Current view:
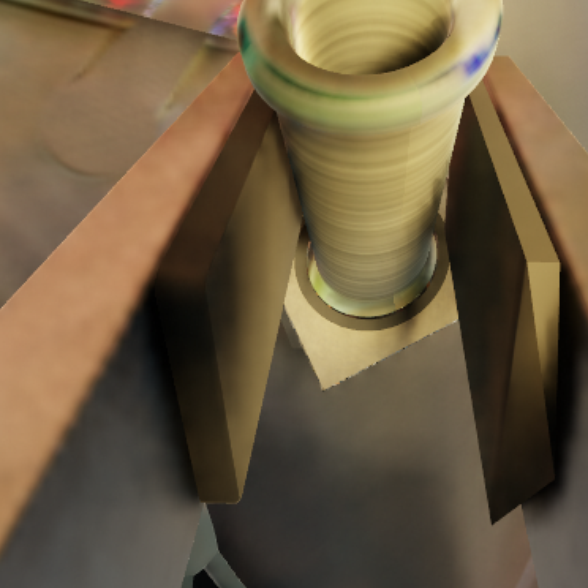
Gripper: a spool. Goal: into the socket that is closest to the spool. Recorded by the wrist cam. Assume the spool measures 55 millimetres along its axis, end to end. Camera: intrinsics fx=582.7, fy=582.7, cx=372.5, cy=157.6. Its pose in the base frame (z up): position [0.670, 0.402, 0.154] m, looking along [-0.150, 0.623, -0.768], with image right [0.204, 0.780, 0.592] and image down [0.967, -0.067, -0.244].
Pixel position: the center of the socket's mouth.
(373, 254)
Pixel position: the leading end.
(371, 255)
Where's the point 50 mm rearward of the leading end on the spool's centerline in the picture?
(355, 65)
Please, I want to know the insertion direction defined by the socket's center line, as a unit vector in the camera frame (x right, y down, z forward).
[-0.06, 0.16, 0.98]
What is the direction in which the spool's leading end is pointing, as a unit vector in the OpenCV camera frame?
[0.03, 0.46, 0.89]
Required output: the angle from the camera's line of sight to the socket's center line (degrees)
4°
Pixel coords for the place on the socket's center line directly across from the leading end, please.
(374, 254)
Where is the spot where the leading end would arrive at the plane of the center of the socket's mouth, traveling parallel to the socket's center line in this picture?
(370, 255)
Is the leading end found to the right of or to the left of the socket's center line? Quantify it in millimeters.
0 mm
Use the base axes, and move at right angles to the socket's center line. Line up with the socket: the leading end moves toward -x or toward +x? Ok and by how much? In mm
0 mm
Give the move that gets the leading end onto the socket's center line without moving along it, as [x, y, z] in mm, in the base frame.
[0.1, 0.4, 0.3]
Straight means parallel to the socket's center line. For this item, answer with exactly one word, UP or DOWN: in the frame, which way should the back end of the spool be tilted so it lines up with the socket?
DOWN
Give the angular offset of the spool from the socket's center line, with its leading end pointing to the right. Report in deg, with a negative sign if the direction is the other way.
5
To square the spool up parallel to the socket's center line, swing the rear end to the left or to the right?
right
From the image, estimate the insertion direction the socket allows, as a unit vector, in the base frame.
[0.00, 0.55, -0.83]
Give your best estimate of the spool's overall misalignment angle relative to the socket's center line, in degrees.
18°
